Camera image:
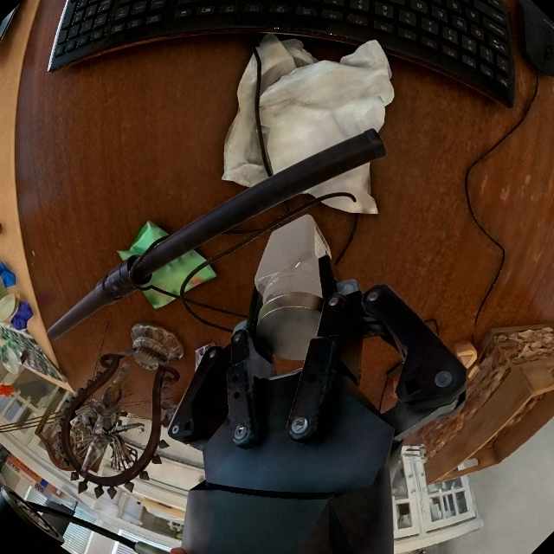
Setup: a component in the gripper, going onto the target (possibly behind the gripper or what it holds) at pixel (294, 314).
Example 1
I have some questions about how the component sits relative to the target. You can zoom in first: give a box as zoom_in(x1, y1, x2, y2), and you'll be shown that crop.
zoom_in(210, 240, 360, 390)
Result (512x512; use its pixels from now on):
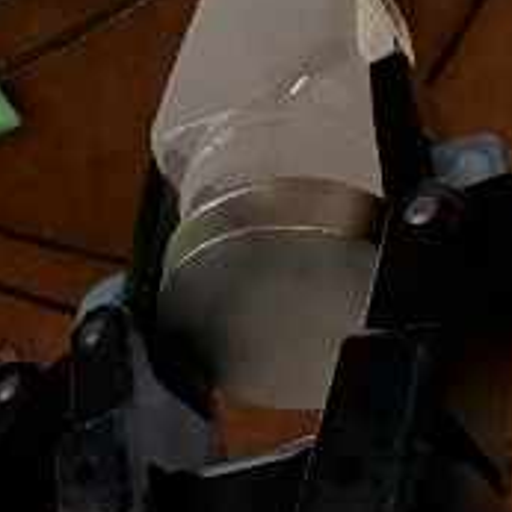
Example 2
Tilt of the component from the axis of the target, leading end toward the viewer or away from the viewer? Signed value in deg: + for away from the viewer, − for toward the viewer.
-6
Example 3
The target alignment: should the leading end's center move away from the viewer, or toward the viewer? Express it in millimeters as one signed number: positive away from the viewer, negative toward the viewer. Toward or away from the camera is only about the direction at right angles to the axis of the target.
-2.8
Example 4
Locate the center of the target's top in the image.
(286, 252)
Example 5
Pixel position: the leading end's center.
(300, 281)
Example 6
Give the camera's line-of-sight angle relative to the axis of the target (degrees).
38°
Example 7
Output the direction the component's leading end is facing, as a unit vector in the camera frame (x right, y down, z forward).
[0.11, -0.59, 0.80]
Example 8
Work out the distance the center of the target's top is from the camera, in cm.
14.6 cm
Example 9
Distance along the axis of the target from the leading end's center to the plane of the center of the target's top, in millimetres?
3.9 mm
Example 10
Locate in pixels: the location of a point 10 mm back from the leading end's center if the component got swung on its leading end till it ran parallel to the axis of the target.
(298, 322)
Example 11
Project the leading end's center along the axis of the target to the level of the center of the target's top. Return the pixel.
(300, 266)
